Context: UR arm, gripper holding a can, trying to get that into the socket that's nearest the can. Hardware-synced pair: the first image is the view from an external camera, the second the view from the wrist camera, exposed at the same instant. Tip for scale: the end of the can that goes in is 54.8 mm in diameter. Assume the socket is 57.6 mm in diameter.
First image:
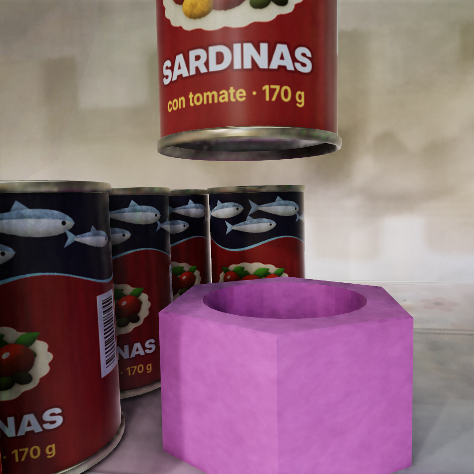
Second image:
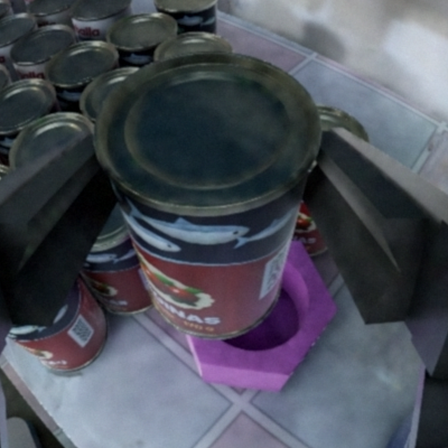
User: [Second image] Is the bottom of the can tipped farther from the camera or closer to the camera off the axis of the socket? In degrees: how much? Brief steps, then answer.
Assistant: Bottom at (214, 275)
50 mm back along its center line: (211, 205)
If it were straight, that would be at (211, 204)
The difference has a component of 1.4 px closer to the camera
At about 2.65 px/mm, that's 1.4 / 2.65 = 0.5 mm
Its top leans asin(0.5 / 50) = 1° that way, so its bottom points farther from the camera
So: farther, 1°

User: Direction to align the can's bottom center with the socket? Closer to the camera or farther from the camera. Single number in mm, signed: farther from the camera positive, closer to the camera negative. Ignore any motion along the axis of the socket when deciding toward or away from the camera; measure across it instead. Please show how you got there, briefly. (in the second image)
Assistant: The second image: bottom at (214, 275), socket at (254, 298)
The first image: bottom at (248, 152), socket at (283, 297)
Let g be the gap along the axis, d the offset away from the second image's camera, and s the offset to the right in the second image
s ≈ -19.3 mm
In the second image it looks 6.2 mm out along the axis: 0.4 g + 0.91 d + 0.1 s = 6.2
In the first image it looks 43.5 mm out along the axis: 0.98 g + 0.18 d + 0.11 s = 43.5
Solving: g = 48.9 mm, d = -12.5 mm
So: +12.5

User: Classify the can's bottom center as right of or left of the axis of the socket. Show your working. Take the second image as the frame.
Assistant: Bottom at (214, 275), socket at (254, 298)
Gap along the axis ≈ 49.1 mm
Pushed straight in, it lands at (215, 317)
Its miss has a component of 37.3 px left
Scale that way ≈ 1.93 px/mm
Offset = 37.3 / 1.93 = 19.3 mm
So: left

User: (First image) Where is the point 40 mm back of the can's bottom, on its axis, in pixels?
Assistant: (246, 15)

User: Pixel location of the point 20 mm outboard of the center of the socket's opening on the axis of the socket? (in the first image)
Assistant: (282, 241)

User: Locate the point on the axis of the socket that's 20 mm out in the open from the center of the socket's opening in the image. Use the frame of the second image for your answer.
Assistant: (257, 282)

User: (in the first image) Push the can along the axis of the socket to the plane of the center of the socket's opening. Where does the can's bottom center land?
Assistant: (251, 311)

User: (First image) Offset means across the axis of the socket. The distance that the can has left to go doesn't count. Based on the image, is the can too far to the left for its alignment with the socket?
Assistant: Yes

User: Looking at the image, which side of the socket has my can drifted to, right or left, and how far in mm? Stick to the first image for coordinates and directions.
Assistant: Left, 10.7 mm
